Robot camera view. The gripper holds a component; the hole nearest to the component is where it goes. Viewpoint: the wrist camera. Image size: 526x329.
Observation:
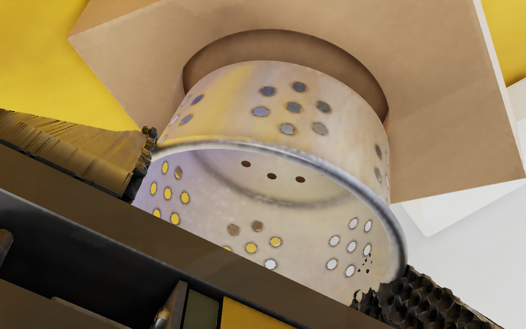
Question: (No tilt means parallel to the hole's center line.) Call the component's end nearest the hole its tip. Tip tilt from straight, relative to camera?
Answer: 4° toward the camera.
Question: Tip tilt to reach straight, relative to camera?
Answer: 4° away from the camera.
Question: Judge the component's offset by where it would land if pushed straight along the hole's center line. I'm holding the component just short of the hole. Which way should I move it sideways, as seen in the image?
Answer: Left.
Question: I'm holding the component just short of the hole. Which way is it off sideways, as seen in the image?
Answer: Right.
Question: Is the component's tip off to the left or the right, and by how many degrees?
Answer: The right, 3°
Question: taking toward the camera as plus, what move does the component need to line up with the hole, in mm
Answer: -5.9 mm
